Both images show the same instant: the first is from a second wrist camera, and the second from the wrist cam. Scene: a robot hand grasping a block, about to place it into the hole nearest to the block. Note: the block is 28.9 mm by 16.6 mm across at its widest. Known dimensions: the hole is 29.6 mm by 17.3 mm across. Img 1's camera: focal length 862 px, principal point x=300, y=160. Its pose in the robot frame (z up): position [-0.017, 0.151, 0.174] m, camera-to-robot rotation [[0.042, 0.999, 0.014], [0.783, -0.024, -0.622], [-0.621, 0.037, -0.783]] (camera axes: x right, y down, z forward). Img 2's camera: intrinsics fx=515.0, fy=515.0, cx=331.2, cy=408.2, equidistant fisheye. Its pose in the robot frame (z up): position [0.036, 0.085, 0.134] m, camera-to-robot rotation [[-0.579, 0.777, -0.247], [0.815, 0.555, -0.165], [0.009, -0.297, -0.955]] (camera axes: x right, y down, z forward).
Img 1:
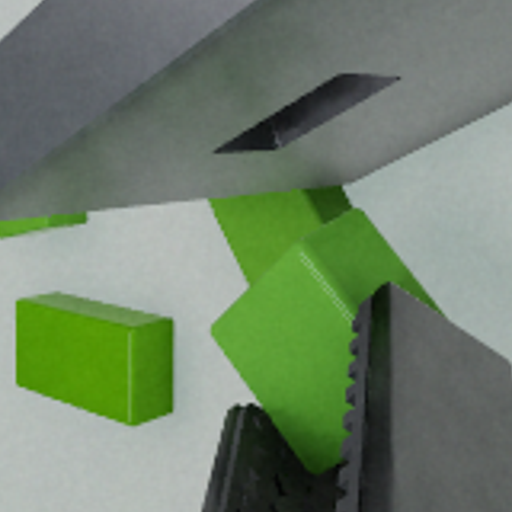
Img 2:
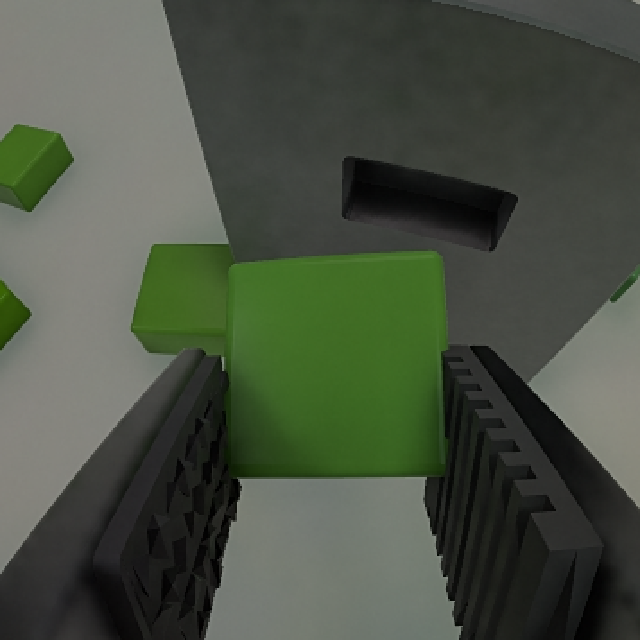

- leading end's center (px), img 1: x=280, y=267
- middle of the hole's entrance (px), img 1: x=305, y=115
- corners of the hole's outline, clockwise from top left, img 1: x=208, y=153, x=340, y=72, x=404, y=76, x=276, y=150
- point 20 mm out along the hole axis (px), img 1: x=347, y=231
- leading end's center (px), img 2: x=339, y=274
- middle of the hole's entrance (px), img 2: x=424, y=206
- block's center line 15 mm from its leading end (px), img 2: x=340, y=376
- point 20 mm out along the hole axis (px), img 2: x=405, y=300
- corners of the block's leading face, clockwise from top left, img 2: x=225, y=261, x=442, y=246, x=436, y=289, x=258, y=298
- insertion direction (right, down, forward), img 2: [0.24, -0.93, 0.29]
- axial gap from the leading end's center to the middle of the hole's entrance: 21.7 mm
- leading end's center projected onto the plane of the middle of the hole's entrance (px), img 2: x=369, y=170
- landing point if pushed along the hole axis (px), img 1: x=237, y=142
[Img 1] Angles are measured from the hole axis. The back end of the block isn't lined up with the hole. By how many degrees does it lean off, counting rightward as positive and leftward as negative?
+18°
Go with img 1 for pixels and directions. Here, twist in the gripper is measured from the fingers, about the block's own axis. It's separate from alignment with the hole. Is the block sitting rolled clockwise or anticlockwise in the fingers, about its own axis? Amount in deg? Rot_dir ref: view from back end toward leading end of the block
8° anticlockwise
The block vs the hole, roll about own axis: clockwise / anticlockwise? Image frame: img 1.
anticlockwise
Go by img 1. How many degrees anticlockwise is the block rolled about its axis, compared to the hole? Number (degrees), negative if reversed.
7
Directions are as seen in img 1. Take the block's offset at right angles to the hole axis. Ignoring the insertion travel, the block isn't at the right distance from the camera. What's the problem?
It's too far from the camera.
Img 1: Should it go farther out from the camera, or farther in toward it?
Farther in toward the camera, 1.7 mm.
